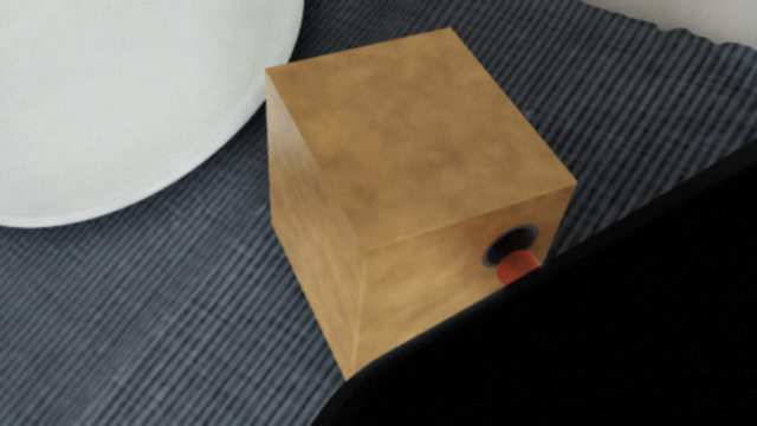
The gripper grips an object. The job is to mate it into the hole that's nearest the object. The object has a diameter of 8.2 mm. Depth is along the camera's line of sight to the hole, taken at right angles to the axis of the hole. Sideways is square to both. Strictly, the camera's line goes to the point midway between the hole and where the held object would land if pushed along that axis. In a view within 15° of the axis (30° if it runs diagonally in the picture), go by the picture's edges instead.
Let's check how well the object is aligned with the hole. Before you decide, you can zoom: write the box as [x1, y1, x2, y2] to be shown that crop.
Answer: [440, 190, 560, 310]
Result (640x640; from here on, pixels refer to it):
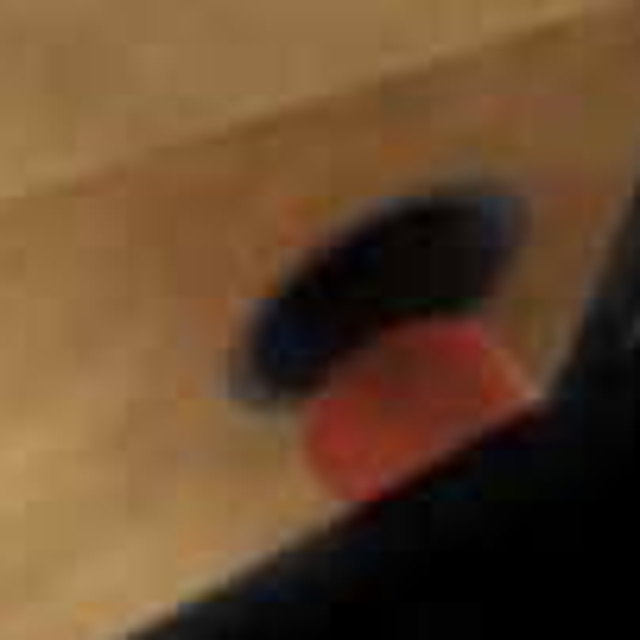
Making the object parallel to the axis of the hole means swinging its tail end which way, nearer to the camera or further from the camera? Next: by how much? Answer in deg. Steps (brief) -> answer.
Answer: Leading end at [394, 398]
10 mm back along its center line: [541, 600]
If it were straight, that would be at [545, 617]
The difference has a component of 14.3 px nearer to the camera
At about 10.85 px/mm, that's 14.3 / 10.85 = 1.3 mm
Its tail end leans asin(1.3 / 10) = 7° that way, so its leading end points further from the camera
Final answer: further, 7°
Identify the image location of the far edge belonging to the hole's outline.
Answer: [412, 351]
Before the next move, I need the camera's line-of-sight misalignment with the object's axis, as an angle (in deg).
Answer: 58°
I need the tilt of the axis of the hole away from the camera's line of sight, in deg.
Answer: 64°
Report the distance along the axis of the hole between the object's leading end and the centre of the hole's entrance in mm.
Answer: 3.6 mm
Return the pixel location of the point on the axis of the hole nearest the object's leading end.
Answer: [430, 374]
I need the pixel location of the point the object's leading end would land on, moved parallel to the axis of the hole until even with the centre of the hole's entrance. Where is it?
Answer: [341, 323]
